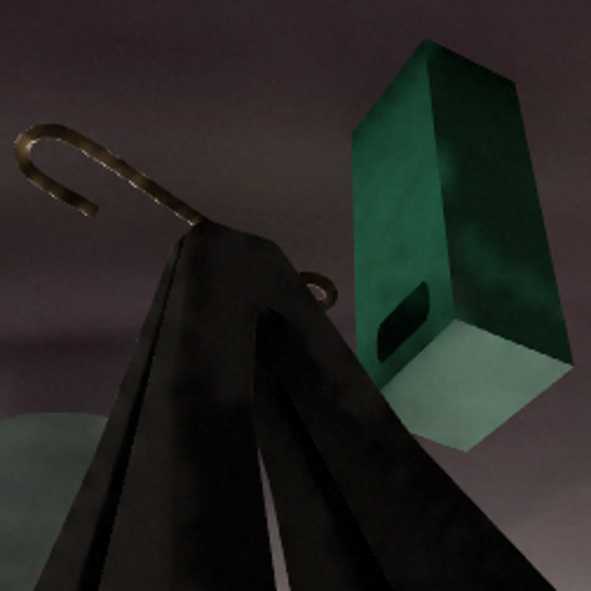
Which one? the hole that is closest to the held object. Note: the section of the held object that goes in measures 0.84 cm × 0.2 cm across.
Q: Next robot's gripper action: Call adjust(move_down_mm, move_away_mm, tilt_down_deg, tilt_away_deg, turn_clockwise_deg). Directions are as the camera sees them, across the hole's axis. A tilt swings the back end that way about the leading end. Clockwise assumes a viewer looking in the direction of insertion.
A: adjust(-1.8, -2.1, 10, 3, -2)
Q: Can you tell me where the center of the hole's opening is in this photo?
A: (402, 322)
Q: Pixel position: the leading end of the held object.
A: (331, 307)
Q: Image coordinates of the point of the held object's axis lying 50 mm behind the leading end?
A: (35, 122)
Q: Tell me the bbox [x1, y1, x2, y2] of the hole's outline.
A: [376, 283, 429, 362]
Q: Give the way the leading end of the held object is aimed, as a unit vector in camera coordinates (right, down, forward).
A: [0.80, 0.50, 0.35]
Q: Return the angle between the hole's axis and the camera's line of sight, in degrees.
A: 64°
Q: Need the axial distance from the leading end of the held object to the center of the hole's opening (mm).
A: 11 mm
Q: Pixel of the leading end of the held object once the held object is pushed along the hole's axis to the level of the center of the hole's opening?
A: (392, 330)
